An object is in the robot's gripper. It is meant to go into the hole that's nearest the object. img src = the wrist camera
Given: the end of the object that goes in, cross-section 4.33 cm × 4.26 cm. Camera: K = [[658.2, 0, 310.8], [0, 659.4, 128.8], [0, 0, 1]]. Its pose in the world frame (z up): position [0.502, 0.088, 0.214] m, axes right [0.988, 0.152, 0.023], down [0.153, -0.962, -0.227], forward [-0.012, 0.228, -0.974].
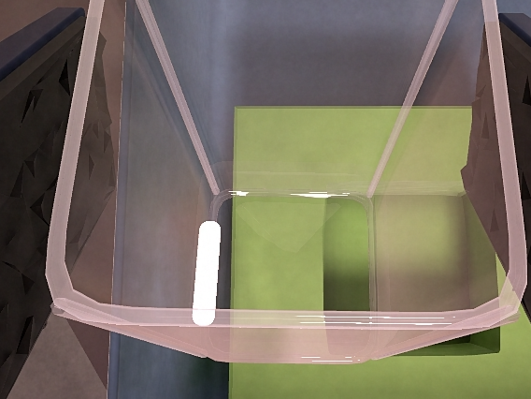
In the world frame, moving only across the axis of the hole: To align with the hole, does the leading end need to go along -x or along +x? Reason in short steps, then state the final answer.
Move right ≈ 30.3 mm, along [0.99, 0.15, 0.00]
Move toward the bottom of the picture ≈ -1.9 mm, along [0.15, -0.99, 0.00]
x: 30.3 × 0.99 + -1.9 × 0.15 = 29.7 mm
=> +x
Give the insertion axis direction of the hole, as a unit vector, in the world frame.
[0.00, 0.00, -1.00]
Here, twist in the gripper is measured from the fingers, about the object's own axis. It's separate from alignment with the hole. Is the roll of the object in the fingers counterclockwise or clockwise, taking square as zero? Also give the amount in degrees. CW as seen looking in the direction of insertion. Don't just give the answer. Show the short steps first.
Across its leading end, its midline runs from [204, 271] to [377, 274]
Square in the fingers, that would run from [204, 272] to [376, 272]
So it's rolled about 1° clockwise
=> clockwise, 1 degree
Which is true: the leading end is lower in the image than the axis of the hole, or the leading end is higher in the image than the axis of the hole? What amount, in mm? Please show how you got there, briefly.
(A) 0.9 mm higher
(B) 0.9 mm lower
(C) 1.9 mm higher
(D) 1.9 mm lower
Leading end at [291, 272], hole at [410, 265]
Gap along the axis ≈ 10.5 mm
Pushed straight in, it lands at [291, 273]
Its miss has a component of 7.6 px toward the bottom of the picture
Scale that way ≈ 4.02 px/mm
Offset = 7.6 / 4.02 = 1.9 mm
=> D
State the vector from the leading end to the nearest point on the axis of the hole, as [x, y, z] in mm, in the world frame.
[29.6, 6.5, 0.0]
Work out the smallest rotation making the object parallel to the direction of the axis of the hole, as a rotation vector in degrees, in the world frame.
[11, 1, 0]
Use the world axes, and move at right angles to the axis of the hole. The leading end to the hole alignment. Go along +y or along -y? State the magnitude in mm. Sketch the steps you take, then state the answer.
Move right ≈ 30.3 mm, along [0.99, 0.15, 0.00]
Move toward the bottom of the picture ≈ -1.9 mm, along [0.15, -0.99, 0.00]
y: 30.3 × 0.15 + -1.9 × -0.99 = 6.4 mm
=> +y, 6.4 mm
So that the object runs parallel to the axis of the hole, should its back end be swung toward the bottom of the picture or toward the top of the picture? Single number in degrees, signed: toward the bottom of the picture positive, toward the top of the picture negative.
+11
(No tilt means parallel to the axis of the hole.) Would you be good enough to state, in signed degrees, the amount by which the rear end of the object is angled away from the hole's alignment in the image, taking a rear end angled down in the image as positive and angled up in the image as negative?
-11°
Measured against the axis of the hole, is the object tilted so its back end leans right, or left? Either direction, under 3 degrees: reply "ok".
ok
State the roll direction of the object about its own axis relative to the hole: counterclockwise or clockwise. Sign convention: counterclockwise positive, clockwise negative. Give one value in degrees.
-1
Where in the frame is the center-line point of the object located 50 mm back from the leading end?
[292, 210]
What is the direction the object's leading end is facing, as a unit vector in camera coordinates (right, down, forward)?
[-0.03, 0.41, 0.91]
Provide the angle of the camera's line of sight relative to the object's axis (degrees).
12 degrees
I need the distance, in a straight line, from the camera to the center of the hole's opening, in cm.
17.4 cm
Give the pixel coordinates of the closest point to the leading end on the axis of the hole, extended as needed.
[417, 264]
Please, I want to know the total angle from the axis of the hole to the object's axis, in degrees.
11 degrees
